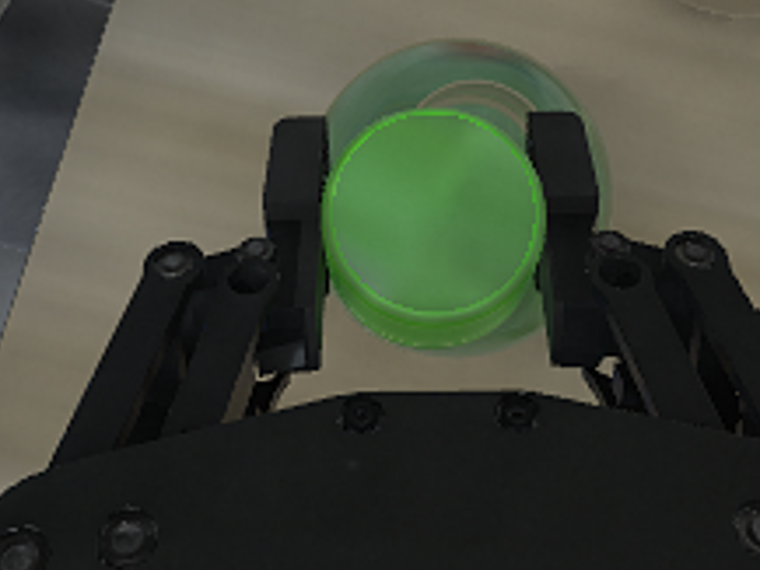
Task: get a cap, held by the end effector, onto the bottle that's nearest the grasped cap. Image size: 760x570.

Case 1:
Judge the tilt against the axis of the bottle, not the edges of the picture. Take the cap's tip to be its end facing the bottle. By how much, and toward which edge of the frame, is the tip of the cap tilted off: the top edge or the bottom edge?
9° toward the bottom edge

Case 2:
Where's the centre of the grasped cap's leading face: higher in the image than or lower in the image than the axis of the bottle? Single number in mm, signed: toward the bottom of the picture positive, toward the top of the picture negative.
15.1

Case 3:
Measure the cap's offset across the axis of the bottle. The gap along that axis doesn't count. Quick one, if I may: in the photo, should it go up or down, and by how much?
Up, 15.1 mm
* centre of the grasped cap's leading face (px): (430, 241)
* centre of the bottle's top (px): (476, 154)
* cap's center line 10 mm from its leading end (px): (430, 223)
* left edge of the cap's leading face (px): (325, 242)
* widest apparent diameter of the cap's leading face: 212 px
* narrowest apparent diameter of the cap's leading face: 208 px
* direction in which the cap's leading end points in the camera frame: [0.05, 0.45, 0.89]
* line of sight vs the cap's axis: 14°

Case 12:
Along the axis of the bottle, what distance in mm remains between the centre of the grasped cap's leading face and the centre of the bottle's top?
Unclear from nearly end-on: probably 12 to 32 mm. A look from the side would help.
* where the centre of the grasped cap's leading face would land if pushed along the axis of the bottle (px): (428, 250)
